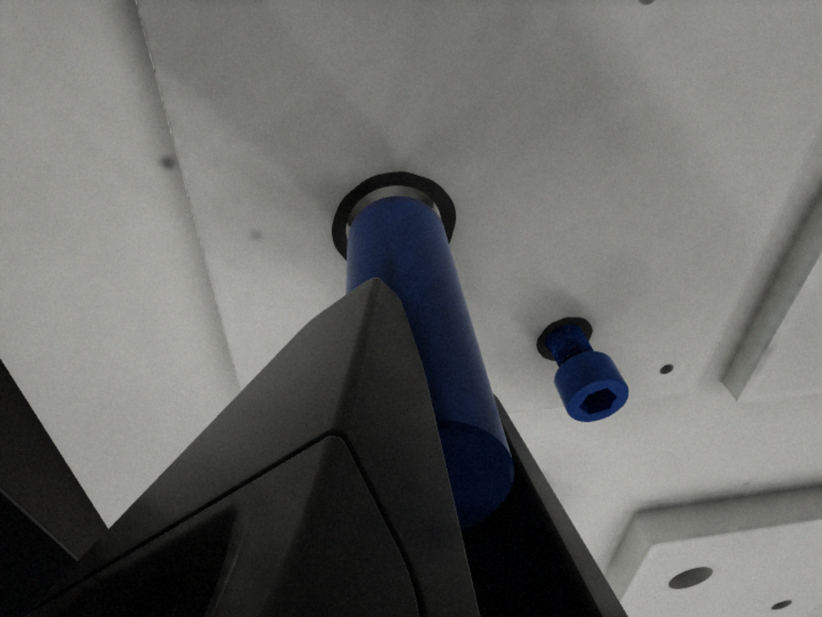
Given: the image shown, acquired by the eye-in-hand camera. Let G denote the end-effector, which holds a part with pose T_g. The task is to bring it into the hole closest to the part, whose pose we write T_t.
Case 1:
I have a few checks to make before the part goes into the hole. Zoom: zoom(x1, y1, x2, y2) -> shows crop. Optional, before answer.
zoom(240, 120, 510, 390)
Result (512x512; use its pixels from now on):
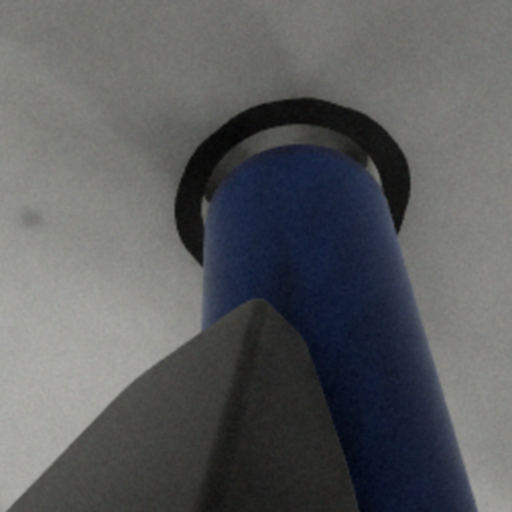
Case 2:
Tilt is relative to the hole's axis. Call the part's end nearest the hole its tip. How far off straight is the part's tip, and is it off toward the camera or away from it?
7°, away from the camera
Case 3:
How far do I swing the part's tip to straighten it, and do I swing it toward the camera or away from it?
7°, toward the camera
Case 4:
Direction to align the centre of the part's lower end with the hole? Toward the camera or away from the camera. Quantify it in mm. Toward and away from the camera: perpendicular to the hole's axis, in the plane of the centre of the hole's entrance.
3 mm away
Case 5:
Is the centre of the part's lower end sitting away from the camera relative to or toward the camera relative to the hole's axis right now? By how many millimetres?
3 mm toward
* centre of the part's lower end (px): [298, 229]
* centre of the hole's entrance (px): [293, 207]
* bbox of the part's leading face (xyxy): [204, 141, 389, 309]
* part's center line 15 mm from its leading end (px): [309, 321]
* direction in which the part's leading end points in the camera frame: [-0.08, -0.55, 0.83]
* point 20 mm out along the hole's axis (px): [326, 339]
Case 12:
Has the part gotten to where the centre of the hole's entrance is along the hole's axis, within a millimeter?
no
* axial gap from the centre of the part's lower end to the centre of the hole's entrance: 9 mm
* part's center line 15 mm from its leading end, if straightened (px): [324, 337]
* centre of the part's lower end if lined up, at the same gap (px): [306, 259]
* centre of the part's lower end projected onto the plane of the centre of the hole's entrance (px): [285, 178]
